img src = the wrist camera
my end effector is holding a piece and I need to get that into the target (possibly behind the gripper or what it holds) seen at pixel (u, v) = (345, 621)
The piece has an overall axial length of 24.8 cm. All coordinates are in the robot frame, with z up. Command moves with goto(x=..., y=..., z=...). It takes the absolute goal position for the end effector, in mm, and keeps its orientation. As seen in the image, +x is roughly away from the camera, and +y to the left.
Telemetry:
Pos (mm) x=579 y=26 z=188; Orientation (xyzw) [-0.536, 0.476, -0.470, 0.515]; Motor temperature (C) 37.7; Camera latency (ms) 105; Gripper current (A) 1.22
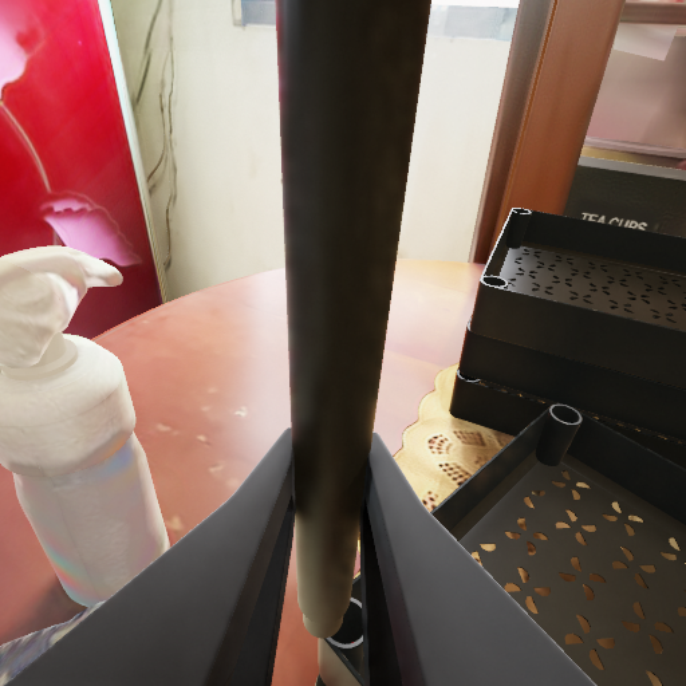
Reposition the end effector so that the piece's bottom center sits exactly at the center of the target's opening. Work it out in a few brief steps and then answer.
Now at x=579 y=26 z=188
Move by x=2 y=-8 z=-6
x: 579 + 2 = 581
y: 26 - 8 = 18
z: 188 - 6 = 182
So: goto(x=581, y=18, z=182)

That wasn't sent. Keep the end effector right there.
goto(x=579, y=26, z=188)
